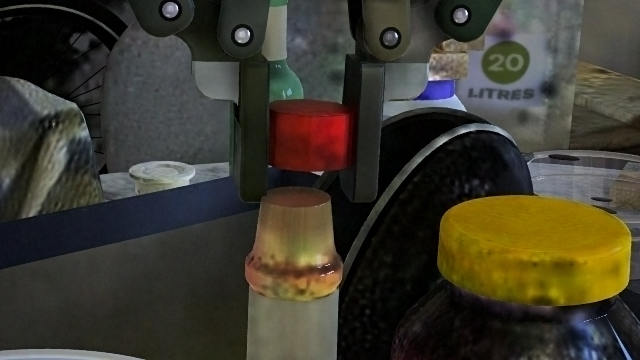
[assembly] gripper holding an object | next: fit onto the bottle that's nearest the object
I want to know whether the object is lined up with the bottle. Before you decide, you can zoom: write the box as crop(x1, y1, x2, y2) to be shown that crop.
crop(210, 90, 350, 230)
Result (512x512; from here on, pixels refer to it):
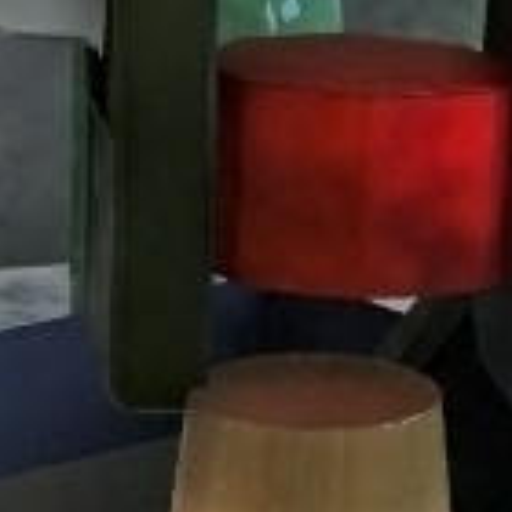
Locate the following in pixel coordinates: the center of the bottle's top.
[315, 389]
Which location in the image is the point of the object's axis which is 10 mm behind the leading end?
[357, 125]
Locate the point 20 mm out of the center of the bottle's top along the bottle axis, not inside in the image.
[321, 118]
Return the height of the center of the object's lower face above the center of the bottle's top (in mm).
7.0
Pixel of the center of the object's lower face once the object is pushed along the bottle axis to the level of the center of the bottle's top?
[349, 351]
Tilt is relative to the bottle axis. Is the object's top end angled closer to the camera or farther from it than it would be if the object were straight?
It's angled farther from the camera.
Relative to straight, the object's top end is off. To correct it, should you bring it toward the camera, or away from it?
toward
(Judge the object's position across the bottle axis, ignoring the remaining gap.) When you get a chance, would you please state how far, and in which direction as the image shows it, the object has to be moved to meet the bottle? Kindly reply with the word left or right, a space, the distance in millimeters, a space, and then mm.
left 2.4 mm
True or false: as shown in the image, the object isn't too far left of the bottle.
True
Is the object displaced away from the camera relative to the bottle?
Yes
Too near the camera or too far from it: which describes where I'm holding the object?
Too far from it.
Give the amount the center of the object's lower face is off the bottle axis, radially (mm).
9.6
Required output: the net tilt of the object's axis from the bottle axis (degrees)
3
